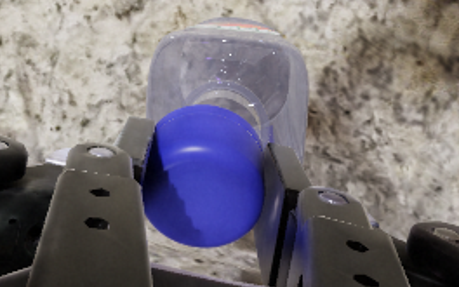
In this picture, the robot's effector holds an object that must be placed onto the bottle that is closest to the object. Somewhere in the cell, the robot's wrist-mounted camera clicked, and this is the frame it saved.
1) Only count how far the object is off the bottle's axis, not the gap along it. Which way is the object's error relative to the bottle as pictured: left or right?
Left

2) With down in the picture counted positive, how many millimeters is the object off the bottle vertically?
-3 mm

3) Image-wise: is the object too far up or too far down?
Too far up

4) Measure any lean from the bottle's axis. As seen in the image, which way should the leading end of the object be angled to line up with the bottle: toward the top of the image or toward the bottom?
bottom
